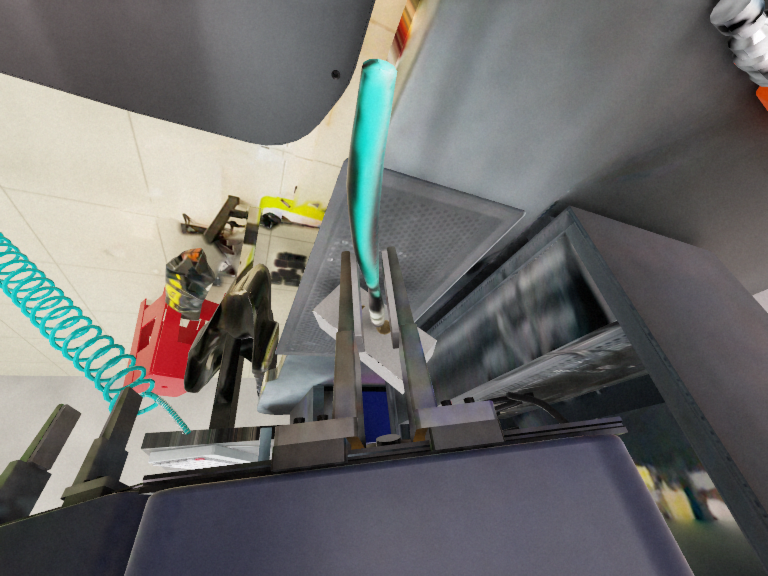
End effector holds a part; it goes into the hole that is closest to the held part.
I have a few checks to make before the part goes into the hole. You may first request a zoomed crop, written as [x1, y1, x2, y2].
[310, 270, 410, 370]
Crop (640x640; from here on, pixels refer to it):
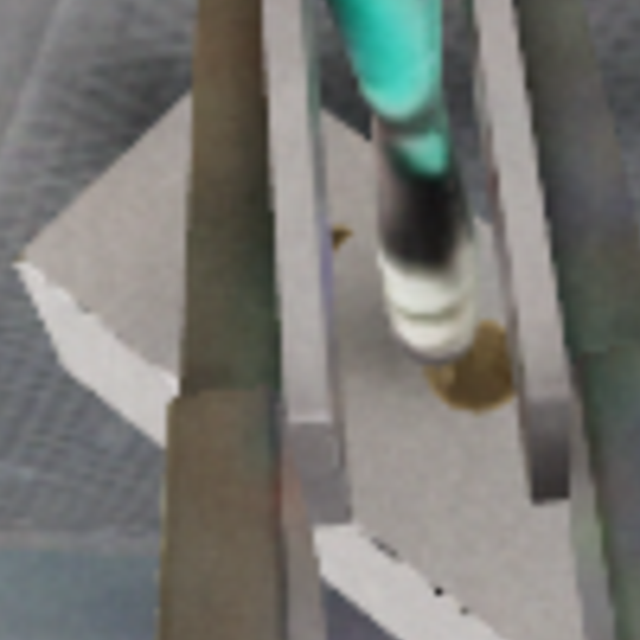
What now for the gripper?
Tilt the part's back end 7.9 deg further from the camera, pivoting on its leading end. Shift the part 5.0 mm to the right and 2.2 mm nearer to the camera. Then push it straight in.
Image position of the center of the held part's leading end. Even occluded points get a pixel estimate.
(434, 327)
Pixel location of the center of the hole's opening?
(476, 365)
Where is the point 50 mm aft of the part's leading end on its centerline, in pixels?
(430, 172)
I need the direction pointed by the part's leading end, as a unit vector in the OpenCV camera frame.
[-0.01, 0.42, 0.91]
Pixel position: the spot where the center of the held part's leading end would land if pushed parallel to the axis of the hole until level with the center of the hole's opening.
(436, 353)
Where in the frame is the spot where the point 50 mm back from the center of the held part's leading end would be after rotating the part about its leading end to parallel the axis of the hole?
(415, 115)
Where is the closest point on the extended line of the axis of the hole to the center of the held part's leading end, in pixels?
(475, 339)
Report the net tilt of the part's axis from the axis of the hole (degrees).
8.0 deg
